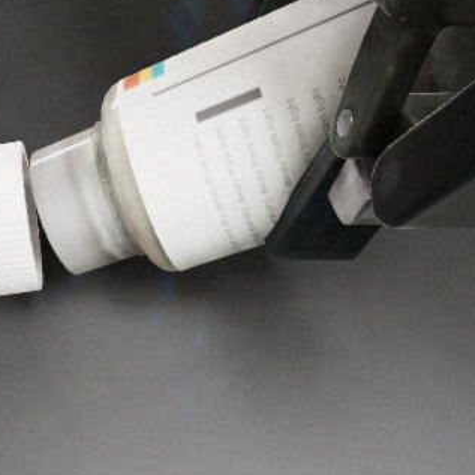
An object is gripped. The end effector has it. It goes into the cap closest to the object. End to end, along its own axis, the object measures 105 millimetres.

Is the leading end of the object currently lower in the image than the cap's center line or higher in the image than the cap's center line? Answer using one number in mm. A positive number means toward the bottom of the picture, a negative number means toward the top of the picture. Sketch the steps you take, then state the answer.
Leading end at (58, 213), cap at (32, 216)
Gap along the axis ≈ 7.3 mm
Pushed straight in, it lands at (32, 217)
Its miss has a component of 0.6 px toward the bottom of the picture
Scale that way ≈ 3.74 px/mm
Offset = 0.6 / 3.74 = 0.2 mm
So: 0.2

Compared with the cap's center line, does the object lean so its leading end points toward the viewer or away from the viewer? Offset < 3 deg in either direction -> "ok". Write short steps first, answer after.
If it were straight, the object would be seen about 88° from end-on
It's seen about 74° from end-on
Its back end leans 88 - 74 = 14° toward the viewer, so its leading end points away from the viewer
So: Away

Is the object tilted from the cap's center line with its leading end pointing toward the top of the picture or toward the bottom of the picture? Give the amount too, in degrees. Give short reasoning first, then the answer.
Leading end at (58, 213)
50 mm back along its center line: (243, 142)
If it were straight, that would be at (247, 185)
The difference has a component of 41.7 px toward the top of the picture
At about 4.06 px/mm, that's 41.7 / 4.06 = 10.3 mm
Its back end leans asin(10.3 / 50) = 12° that way, so its leading end points toward the bottom of the picture
So: 12 deg down
